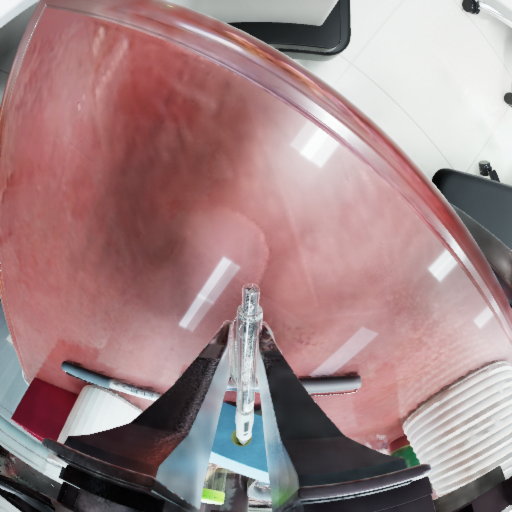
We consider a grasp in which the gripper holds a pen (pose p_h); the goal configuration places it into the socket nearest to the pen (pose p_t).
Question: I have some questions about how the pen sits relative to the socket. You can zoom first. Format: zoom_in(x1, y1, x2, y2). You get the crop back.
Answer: zoom_in(190, 390, 290, 490)
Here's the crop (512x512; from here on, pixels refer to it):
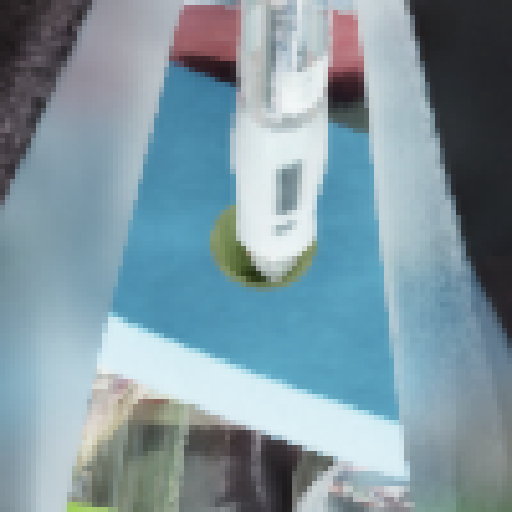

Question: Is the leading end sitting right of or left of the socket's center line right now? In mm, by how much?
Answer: 1.8 mm right

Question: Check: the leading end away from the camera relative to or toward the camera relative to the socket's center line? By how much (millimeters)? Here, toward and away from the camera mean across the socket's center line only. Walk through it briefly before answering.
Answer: Leading end at (273, 271), socket at (263, 242)
Gap along the axis ≈ 7.0 mm
Pushed straight in, it lands at (272, 283)
Its miss has a component of 40.3 px toward the camera
Scale that way ≈ 5.76 px/mm
Offset = 40.3 / 5.76 = 7.0 mm
So: 7.0 mm toward

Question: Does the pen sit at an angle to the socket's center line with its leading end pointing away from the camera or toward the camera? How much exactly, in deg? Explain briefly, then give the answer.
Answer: If it were straight, the pen would be seen about 17° from end-on
It's seen about 22° from end-on
Its rear end leans 22 - 17 = 5° away from the camera, so its leading end points toward the camera
So: 5° toward
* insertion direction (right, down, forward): [-0.07, 0.86, 0.51]
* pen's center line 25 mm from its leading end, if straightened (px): (278, 218)
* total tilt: 4°
